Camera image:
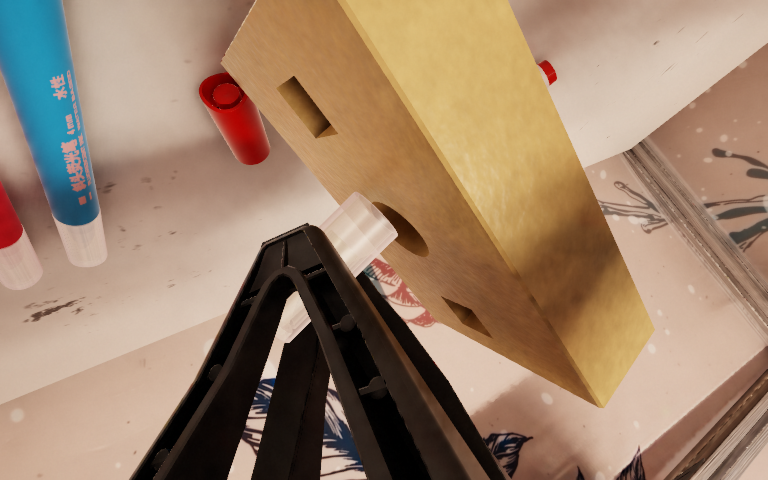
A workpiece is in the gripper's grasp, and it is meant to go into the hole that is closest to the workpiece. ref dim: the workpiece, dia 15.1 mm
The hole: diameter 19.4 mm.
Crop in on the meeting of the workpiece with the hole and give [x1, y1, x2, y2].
[280, 130, 490, 340]
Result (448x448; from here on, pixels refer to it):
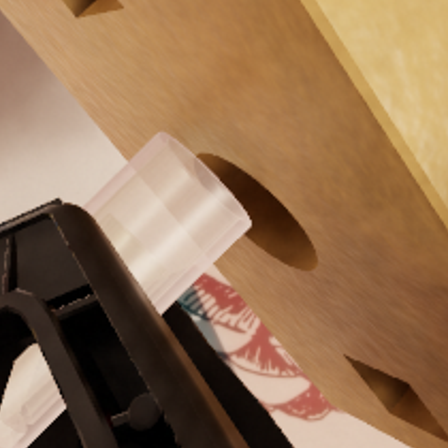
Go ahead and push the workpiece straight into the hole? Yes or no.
No. Tilt the workpiece's tail end 9 degrees toward the viewer, pivoting on its leading end. Shift the workpiece 7 mm to the right and 2 mm away from the viewer. Then guide it straight in.
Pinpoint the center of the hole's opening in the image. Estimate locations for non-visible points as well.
[253, 213]
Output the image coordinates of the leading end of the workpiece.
[205, 178]
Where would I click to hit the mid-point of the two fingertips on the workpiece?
[70, 275]
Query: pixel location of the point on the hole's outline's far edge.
[236, 227]
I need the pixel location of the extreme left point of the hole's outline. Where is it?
[194, 156]
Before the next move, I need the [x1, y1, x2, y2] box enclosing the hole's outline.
[193, 152, 317, 270]
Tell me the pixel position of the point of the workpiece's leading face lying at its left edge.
[159, 132]
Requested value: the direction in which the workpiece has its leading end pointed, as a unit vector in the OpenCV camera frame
[0.70, -0.70, 0.10]
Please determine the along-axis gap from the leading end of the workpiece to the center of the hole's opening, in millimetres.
2 mm
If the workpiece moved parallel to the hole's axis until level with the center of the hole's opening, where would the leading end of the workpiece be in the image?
[215, 168]
